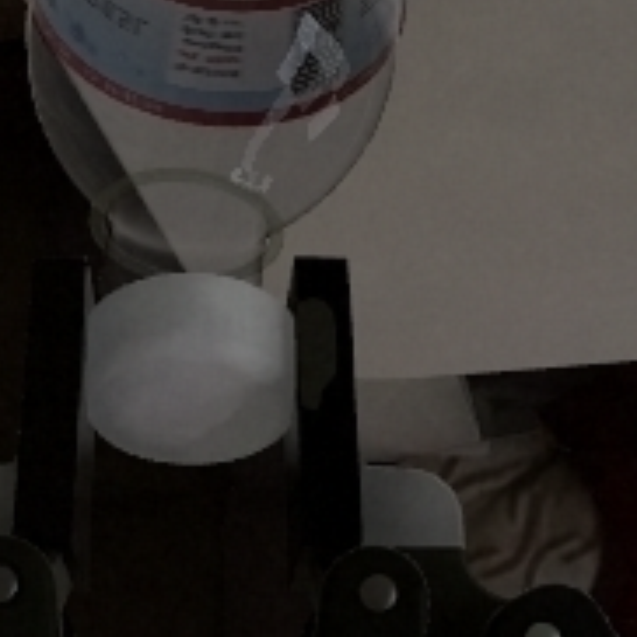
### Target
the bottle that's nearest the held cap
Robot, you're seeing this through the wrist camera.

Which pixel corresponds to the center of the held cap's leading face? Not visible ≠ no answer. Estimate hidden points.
(191, 339)
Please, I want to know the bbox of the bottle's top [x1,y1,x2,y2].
[97, 246, 259, 333]
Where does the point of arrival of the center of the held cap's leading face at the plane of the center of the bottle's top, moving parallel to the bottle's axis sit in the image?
(198, 283)
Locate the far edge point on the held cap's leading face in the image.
(184, 398)
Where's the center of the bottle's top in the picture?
(178, 292)
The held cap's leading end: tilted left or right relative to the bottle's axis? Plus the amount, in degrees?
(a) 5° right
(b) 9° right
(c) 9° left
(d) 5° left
d
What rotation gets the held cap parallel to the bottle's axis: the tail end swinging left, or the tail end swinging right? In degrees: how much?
5° left
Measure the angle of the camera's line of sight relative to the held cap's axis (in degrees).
54
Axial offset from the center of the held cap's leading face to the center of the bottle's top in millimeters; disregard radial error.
9 mm
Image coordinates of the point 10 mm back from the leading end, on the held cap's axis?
(190, 403)
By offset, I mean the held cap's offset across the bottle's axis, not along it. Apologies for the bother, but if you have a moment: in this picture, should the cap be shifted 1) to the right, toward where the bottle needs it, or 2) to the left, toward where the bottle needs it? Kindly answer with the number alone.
2
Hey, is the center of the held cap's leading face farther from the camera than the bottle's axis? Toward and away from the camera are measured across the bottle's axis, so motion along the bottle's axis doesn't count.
no
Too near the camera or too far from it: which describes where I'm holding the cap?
Too near the camera.
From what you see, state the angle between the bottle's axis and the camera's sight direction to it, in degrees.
58
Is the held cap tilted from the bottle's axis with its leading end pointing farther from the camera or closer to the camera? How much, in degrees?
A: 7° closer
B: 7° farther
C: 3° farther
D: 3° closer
B
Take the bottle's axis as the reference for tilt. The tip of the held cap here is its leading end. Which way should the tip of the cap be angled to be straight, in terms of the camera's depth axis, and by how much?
Toward the camera, 7°
